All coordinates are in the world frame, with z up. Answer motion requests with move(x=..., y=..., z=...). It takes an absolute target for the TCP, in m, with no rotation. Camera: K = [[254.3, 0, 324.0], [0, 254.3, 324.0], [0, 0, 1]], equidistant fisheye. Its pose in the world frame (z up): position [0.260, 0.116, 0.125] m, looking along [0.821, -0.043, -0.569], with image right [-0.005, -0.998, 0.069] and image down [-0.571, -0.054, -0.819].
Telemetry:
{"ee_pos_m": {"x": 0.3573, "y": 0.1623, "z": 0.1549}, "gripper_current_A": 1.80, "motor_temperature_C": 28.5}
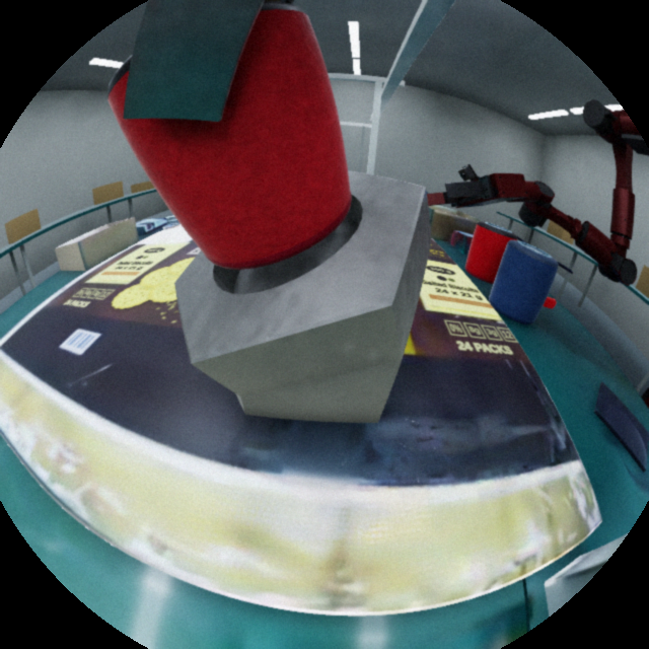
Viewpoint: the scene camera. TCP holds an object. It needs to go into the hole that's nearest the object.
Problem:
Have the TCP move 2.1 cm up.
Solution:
move(x=0.3573, y=0.1623, z=0.1759)
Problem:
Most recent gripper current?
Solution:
1.80 A
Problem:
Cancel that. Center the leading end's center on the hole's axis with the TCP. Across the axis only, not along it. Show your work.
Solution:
Now at {"x": 0.3573, "y": 0.1623, "z": 0.1549}
Move by {"x": -0.0049, "y": -0.0010, "z": -0.0012}
x: 0.3573 - 0.0049 = 0.3524
y: 0.1623 - 0.0010 = 0.1613
z: 0.1549 - 0.0012 = 0.1537
So: move(x=0.3524, y=0.1613, z=0.1537)
